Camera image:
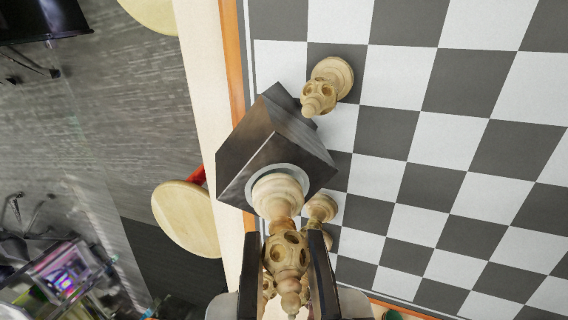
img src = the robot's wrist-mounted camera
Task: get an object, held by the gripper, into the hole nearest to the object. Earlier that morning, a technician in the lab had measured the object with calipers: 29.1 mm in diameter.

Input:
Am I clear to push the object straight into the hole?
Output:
No. Tilt the object's rear end 6.3° to the right and 5.7° away from the viewer, pivoting on its leading end. Move the object 4 mm away from the viewer. Then push it straight in.

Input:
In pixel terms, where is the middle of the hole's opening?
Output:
(277, 189)

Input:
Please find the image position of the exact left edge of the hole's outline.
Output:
(251, 197)

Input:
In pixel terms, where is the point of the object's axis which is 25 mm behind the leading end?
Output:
(280, 223)

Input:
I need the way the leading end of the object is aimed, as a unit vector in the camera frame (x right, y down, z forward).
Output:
[-0.09, -0.53, 0.84]

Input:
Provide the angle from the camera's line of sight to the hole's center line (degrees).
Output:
44.0

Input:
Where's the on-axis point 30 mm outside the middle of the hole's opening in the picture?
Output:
(288, 228)

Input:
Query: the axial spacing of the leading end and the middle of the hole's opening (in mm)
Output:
6

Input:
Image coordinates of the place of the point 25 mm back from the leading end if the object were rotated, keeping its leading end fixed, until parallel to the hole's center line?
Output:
(286, 225)

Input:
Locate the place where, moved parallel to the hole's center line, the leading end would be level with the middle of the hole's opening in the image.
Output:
(275, 184)
